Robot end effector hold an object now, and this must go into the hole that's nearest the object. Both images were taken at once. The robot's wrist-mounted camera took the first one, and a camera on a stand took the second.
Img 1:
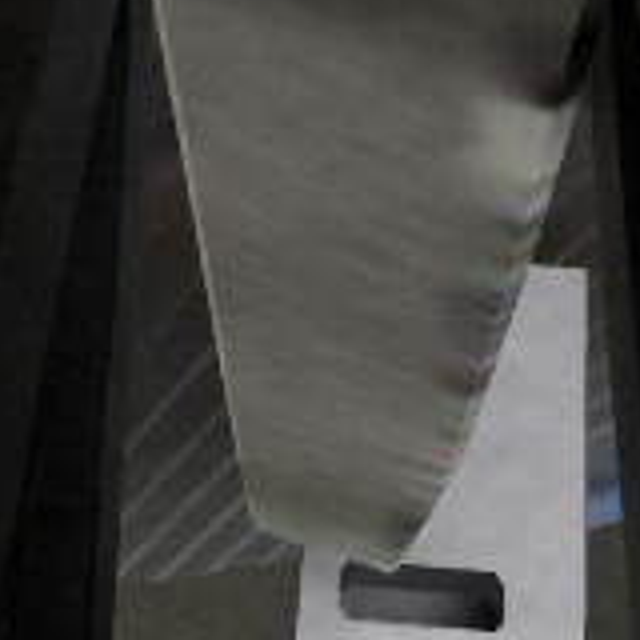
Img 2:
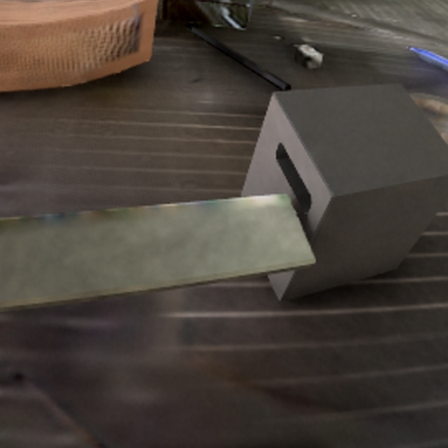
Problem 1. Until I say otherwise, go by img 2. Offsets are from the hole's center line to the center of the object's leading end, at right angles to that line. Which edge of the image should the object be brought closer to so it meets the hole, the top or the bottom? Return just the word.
top

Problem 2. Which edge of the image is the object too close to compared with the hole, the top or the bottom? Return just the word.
bottom

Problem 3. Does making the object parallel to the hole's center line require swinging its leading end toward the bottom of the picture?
no

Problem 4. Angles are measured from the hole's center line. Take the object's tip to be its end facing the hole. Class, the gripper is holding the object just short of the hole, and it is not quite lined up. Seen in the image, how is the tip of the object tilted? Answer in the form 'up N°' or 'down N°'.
down 3°

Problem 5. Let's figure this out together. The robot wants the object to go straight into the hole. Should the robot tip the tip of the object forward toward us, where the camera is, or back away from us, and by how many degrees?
Forward toward us, 2 degrees.

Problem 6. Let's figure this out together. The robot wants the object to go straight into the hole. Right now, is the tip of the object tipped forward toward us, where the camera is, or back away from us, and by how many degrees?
Back away from us, 2 degrees.

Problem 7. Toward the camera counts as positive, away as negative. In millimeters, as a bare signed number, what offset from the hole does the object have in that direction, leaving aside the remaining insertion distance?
2.3

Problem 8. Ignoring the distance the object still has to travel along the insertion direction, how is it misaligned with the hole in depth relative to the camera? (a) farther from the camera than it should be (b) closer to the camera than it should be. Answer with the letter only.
b

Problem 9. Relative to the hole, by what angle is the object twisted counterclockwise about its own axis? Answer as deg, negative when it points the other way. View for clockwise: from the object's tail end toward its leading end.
-11
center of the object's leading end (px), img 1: (326, 530)
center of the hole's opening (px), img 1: (421, 595)
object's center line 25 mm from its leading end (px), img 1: (327, 509)
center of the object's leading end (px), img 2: (302, 230)
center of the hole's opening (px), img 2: (292, 177)
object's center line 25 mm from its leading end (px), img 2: (213, 243)
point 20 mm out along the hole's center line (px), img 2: (223, 188)
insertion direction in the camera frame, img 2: [0.86, -0.14, 0.49]
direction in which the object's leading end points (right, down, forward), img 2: [0.85, -0.09, 0.52]
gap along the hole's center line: 1.4 mm
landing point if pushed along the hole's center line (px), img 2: (306, 229)
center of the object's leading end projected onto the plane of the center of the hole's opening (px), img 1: (326, 532)

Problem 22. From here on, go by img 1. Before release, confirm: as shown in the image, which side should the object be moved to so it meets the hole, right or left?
Right
